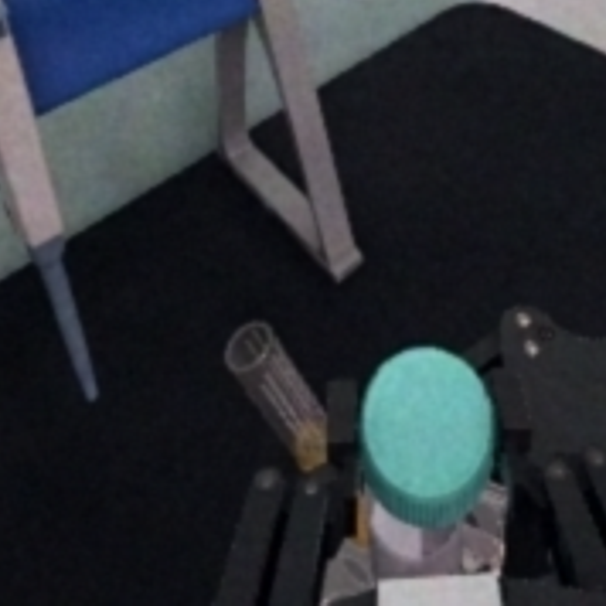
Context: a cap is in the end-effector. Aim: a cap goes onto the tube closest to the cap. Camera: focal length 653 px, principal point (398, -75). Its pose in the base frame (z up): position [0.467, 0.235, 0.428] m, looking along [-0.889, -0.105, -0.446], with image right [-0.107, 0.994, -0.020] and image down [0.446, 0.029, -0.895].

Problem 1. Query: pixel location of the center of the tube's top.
(414, 495)
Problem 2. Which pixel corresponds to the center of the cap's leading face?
(426, 441)
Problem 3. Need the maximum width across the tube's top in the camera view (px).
125 px
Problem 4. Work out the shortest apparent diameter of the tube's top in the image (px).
100 px
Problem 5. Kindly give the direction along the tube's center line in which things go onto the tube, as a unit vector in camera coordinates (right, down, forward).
[0.02, 0.89, 0.45]
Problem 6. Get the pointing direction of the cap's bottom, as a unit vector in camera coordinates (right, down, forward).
[0.01, 0.85, 0.53]
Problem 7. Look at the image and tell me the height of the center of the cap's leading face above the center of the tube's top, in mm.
29.2 mm
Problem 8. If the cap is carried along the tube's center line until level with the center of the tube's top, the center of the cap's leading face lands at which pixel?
(426, 498)
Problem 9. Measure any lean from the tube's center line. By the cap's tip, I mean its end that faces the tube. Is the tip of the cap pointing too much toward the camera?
No
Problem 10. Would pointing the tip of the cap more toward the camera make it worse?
No
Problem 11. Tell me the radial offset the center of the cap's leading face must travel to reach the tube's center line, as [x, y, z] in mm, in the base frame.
[-0.3, -3.4, 0.0]
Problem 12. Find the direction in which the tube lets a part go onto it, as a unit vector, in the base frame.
[0.00, 0.00, -1.00]
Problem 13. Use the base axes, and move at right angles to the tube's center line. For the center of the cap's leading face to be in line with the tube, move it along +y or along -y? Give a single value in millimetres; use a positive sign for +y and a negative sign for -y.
-3.4
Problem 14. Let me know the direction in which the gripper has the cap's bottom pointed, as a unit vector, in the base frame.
[-0.10, -0.02, -1.00]
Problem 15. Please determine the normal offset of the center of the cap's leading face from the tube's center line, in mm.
3.4 mm
